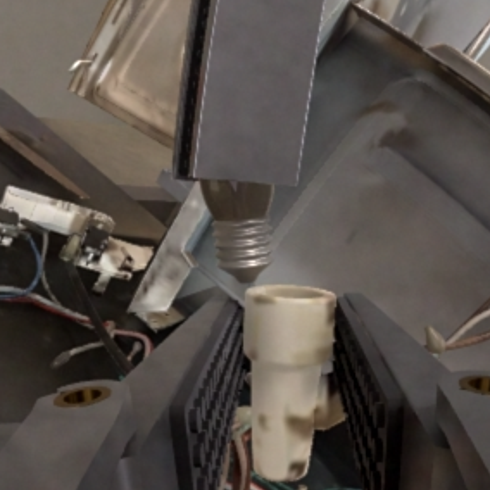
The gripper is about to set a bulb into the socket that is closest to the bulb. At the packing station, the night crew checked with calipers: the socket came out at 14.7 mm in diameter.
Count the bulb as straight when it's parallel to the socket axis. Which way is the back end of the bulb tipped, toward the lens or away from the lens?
Toward the lens

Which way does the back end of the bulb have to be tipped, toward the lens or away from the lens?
Away from the lens

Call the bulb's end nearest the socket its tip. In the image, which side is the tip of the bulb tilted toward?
Right

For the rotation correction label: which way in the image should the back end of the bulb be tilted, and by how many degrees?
Right, 8°

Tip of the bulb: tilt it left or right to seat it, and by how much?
Left by 8°

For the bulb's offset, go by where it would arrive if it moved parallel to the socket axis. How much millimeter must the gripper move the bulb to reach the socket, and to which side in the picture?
10 mm to the right
